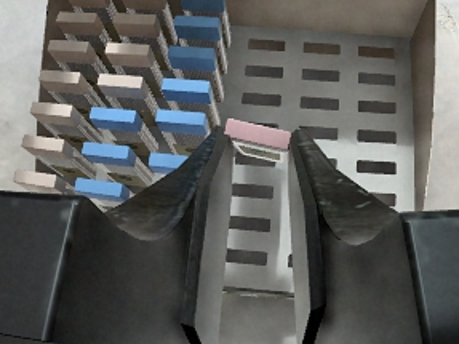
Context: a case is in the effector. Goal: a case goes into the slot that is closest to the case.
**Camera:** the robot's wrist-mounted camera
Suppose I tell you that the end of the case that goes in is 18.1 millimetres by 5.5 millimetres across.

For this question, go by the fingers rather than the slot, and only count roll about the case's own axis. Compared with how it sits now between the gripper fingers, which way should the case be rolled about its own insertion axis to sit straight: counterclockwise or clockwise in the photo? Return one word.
counterclockwise
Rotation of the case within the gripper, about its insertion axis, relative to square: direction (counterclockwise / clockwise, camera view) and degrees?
clockwise, 12°
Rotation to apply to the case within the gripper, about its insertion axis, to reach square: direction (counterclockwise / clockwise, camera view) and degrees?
counterclockwise, 12°
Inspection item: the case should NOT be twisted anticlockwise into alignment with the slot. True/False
False
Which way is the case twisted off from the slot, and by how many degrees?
Clockwise, 8°
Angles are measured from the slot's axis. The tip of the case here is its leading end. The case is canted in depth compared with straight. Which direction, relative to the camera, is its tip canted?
Away from the camera
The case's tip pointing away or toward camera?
away
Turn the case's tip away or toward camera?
toward
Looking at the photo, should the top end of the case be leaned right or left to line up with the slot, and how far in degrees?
Right, 2°
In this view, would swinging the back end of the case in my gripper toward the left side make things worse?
Yes
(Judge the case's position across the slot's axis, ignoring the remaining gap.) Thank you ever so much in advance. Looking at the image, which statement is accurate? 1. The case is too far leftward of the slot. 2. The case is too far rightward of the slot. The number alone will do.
2
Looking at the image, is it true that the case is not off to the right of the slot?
No
